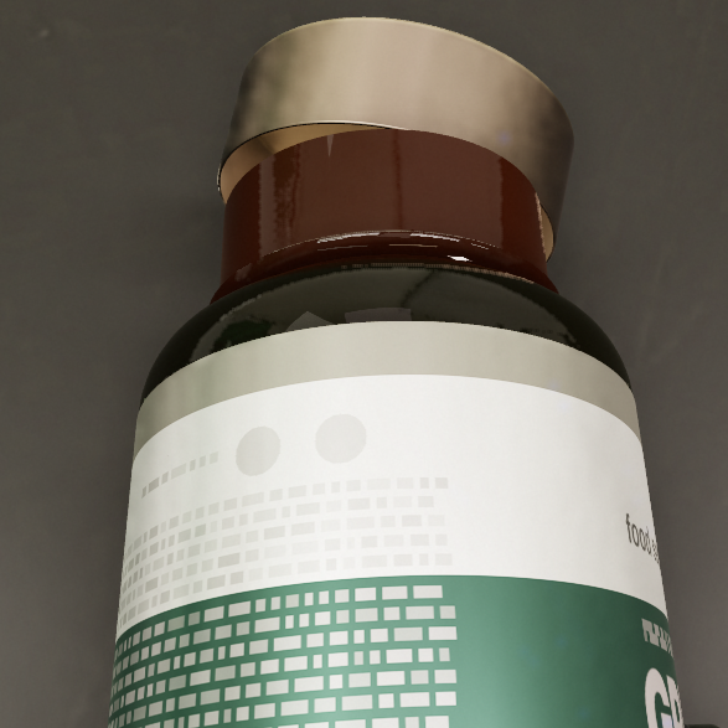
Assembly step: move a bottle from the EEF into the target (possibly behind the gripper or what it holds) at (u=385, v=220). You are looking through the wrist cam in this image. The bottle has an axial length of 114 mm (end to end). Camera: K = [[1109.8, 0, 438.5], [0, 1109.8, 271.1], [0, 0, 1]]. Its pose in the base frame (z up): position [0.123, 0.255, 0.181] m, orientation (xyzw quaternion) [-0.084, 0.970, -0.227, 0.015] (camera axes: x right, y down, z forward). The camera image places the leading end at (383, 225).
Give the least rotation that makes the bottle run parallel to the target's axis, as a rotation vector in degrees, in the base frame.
[-4, 0, -12]
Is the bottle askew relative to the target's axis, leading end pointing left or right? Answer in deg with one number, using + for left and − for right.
+11.8
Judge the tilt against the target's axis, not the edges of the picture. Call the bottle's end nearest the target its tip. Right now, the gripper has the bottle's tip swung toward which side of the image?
Left
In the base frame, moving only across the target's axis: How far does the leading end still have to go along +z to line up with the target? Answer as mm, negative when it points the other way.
-8.5
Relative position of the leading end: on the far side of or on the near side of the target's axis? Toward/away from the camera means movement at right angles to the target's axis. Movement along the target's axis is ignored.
Near side
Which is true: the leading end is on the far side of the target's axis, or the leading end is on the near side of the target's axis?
Near side
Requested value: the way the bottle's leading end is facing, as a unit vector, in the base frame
[0.22, -0.97, -0.07]
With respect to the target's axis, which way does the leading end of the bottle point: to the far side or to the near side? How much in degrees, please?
Far side, 5.8°
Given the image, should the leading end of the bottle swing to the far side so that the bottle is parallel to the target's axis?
No
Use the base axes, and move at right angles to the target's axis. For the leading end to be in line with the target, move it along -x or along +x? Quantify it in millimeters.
+x, 1.0 mm
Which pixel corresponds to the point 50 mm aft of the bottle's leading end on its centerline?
(393, 571)
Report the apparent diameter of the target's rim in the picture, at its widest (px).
336 px
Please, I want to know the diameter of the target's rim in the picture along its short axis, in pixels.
158 px
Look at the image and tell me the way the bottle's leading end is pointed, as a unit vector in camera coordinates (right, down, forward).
[-0.05, -0.86, 0.50]
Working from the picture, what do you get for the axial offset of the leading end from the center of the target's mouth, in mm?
5.5 mm
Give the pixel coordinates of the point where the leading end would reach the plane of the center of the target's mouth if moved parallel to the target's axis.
(390, 193)
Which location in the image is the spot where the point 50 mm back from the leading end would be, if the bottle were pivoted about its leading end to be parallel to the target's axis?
(306, 572)
